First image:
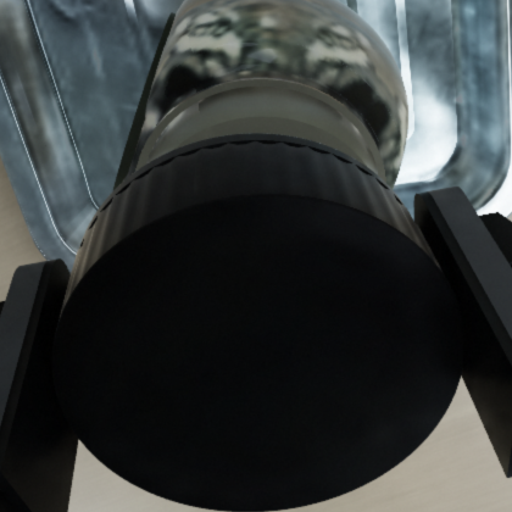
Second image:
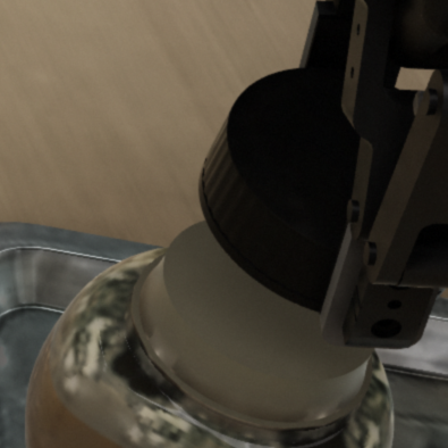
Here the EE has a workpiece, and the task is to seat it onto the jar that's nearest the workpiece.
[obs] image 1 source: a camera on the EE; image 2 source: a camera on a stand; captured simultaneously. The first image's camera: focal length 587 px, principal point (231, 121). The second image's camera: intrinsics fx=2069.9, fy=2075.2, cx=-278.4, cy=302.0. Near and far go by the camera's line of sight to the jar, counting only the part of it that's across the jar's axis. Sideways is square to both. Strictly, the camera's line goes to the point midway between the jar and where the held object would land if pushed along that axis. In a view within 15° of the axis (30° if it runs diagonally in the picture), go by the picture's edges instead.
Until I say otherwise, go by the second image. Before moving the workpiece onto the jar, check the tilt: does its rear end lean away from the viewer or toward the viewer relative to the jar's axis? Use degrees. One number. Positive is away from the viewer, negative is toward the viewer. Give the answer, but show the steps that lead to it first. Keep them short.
If it were straight, the workpiece would be seen about 52° from end-on
It's seen about 49° from end-on
Its rear end leans 52 - 49 = 3° toward the viewer, so its leading end points away from the viewer
Answer: -3
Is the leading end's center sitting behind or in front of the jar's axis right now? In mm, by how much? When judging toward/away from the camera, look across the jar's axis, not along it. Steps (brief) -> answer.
The second image: leading end at (326, 217), jar at (271, 295)
The first image: leading end at (250, 291), jar at (261, 229)
Let g be the gap along the axis, d the offset away from the second image's camera, and s the offset to the right in the second image
s ≈ 2.9 mm
In the second image it looks 22.3 mm out along the axis: 0.77 g + 0.64 d = 22.3
In the first image it looks -2.6 mm across the axis (right is positive): -0.95 d + 0.31 s = -2.6
Solving: g = 25.9 mm, d = 3.7 mm
Answer: behind, 3.7 mm
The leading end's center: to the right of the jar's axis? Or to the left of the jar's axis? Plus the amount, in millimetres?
right, 2.9 mm
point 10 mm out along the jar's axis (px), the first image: (263, 255)
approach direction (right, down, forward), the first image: [0.02, -0.39, 0.92]
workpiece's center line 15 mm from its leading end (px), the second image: (351, 174)
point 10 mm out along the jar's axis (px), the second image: (286, 267)
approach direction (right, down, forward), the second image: [-0.17, 0.68, 0.71]
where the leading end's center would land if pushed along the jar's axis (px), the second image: (286, 292)
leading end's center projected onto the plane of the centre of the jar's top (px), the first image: (249, 215)
